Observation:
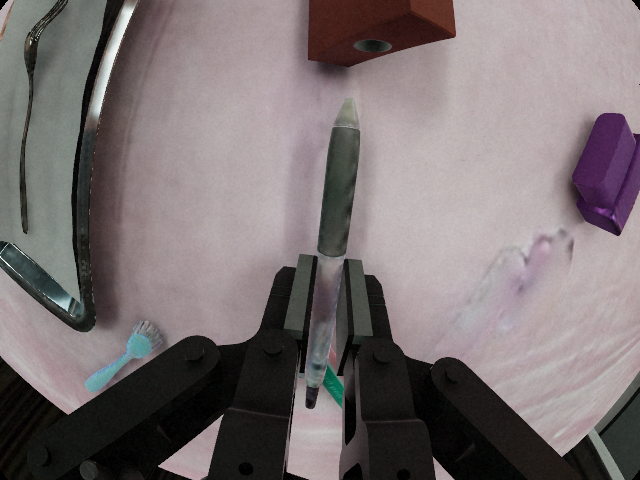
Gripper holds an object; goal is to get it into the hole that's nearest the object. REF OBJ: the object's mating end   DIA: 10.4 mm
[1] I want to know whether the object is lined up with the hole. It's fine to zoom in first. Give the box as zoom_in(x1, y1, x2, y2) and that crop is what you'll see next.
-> zoom_in(230, 0, 460, 230)
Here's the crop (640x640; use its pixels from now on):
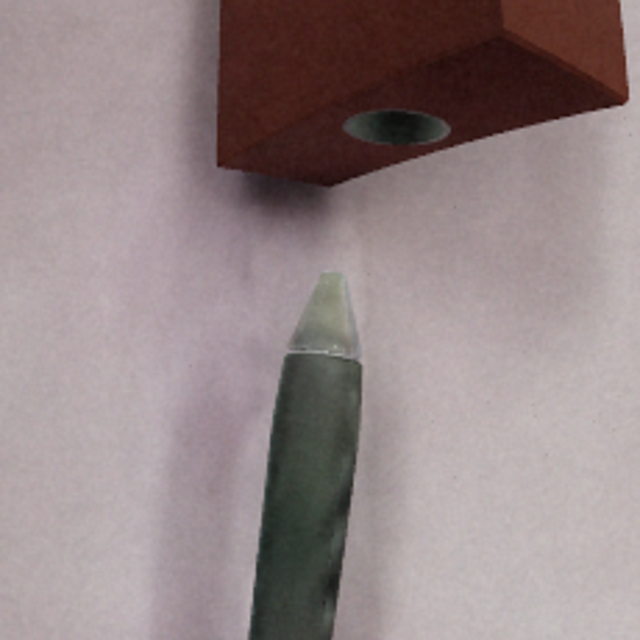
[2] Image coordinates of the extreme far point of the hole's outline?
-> x=395, y=143
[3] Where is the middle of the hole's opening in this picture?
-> x=396, y=128
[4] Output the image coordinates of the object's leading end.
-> x=333, y=273
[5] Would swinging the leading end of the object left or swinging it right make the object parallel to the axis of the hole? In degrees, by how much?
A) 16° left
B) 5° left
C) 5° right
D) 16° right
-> B
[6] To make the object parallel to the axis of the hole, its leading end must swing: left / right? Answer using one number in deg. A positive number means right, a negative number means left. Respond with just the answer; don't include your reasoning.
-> -5
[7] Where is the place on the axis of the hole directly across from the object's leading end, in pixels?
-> x=396, y=276
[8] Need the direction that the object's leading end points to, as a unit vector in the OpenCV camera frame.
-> [0.10, -0.94, -0.33]
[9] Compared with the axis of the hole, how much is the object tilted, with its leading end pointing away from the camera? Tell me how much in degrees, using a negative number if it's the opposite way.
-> 1
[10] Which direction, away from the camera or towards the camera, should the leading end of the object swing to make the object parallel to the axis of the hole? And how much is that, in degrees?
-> towards, 1°
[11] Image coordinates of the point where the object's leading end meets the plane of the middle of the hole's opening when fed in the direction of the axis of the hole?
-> x=334, y=125
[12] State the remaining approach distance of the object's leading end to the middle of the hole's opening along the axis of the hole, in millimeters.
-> 19 mm
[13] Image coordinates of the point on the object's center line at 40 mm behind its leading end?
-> x=295, y=602
